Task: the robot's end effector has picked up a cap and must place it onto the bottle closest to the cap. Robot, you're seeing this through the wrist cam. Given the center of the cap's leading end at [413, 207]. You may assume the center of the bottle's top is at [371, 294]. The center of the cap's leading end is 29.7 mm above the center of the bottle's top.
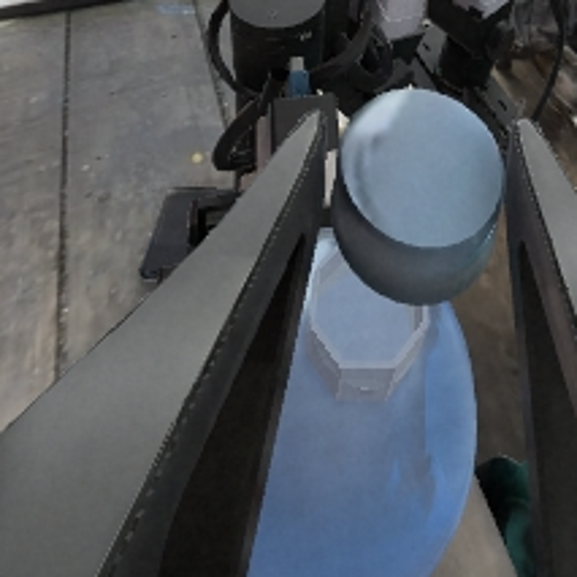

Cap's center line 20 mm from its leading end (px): [429, 158]
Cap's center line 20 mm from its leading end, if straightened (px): [431, 145]
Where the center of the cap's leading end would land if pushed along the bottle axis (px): [392, 279]
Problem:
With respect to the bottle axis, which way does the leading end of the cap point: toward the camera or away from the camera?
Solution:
Away
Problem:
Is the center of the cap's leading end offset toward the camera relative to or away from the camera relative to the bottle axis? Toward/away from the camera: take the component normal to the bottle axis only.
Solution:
Away
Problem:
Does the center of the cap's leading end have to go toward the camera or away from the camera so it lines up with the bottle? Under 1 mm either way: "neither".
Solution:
Toward
